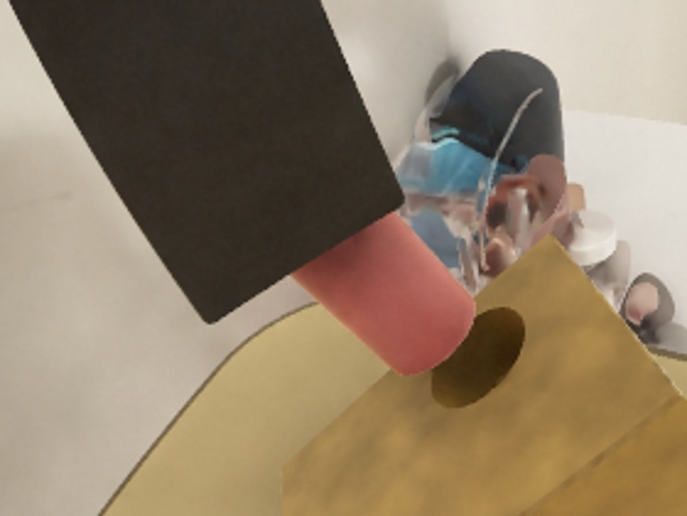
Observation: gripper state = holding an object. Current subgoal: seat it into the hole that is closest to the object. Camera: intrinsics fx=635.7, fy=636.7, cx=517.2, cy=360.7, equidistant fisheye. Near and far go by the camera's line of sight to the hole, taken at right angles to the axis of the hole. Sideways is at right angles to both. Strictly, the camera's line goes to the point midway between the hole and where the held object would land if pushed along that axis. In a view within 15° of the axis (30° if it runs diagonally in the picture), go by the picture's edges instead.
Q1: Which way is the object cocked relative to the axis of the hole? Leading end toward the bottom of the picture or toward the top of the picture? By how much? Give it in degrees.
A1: down, 4.5°
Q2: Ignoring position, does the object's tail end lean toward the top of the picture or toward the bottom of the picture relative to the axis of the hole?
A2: up
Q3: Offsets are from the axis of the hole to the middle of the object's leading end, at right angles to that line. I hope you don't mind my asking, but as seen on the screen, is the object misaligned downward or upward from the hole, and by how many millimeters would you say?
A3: Downward, 1.7 mm
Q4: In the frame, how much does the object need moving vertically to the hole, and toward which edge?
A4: 1.7 mm, toward the top edge
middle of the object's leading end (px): (436, 337)
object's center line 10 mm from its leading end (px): (392, 291)
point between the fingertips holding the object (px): (264, 199)
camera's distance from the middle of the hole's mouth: 9.4 cm
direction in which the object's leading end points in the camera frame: [0.52, 0.59, 0.62]
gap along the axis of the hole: 7.2 mm
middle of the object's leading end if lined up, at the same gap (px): (444, 328)
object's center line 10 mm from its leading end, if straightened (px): (388, 295)
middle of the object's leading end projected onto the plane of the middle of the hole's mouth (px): (468, 364)
